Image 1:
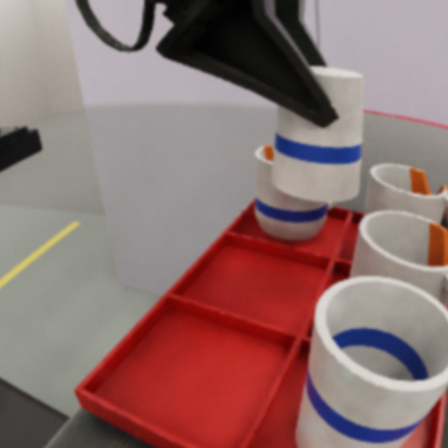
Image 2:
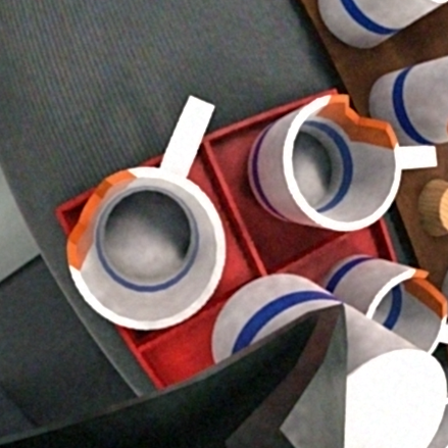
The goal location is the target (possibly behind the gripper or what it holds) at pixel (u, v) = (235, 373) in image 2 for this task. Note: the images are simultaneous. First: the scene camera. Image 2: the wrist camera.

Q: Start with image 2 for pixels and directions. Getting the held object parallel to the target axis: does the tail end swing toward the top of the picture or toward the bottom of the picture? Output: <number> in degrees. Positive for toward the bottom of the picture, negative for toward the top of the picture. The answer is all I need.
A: +0.3

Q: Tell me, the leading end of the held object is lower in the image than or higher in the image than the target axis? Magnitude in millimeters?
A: higher, 40.4 mm

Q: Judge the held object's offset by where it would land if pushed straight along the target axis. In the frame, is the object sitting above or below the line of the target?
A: Above

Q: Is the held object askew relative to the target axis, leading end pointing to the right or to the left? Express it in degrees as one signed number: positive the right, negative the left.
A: -0.8

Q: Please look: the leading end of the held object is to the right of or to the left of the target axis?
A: right

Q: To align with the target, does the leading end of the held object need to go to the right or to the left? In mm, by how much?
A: left, 7.0 mm
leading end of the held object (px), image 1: (315, 183)
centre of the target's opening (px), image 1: (257, 274)
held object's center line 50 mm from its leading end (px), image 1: (320, 99)
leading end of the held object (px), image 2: (278, 339)
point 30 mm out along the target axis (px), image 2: (251, 401)
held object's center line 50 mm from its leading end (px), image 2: (346, 402)
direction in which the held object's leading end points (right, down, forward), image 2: [-0.44, -0.11, 0.89]
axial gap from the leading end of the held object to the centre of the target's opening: 50.1 mm
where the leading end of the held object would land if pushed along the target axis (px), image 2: (243, 303)
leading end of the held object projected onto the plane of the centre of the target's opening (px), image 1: (307, 255)
